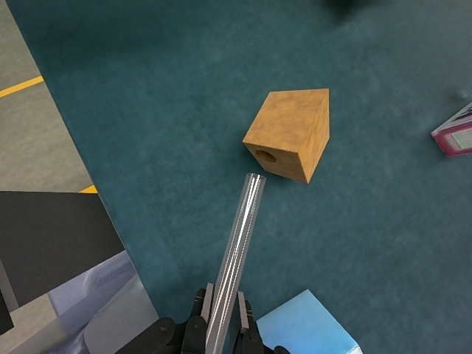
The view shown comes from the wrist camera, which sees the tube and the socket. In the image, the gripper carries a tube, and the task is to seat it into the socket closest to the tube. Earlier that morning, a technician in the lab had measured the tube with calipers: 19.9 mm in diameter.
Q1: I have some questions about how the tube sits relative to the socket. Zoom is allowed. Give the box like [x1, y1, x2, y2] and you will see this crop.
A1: [180, 120, 320, 260]
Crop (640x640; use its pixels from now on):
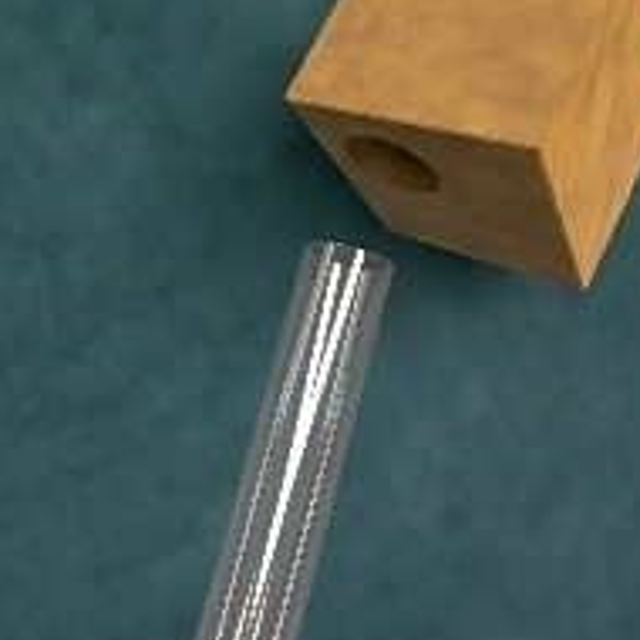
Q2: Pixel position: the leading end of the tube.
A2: (349, 256)
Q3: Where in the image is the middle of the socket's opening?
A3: (391, 165)
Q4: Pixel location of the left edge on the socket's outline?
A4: (344, 142)
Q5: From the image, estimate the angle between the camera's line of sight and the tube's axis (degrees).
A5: 77.0°
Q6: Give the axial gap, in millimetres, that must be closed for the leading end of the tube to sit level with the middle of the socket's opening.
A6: 21.9 mm
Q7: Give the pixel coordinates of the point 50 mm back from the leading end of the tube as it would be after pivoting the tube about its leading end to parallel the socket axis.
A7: (240, 466)
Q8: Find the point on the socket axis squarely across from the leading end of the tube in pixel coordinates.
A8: (346, 252)
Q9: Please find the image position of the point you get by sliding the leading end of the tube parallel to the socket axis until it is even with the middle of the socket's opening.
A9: (393, 170)
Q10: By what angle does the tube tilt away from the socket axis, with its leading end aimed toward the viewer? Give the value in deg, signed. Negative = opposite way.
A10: -0.9
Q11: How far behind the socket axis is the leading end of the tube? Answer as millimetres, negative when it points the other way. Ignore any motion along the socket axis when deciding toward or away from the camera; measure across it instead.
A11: 2.5
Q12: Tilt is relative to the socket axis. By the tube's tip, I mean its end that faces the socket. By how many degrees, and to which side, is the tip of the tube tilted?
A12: 11.9° to the left
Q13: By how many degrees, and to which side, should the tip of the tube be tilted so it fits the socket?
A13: 11.9° to the right
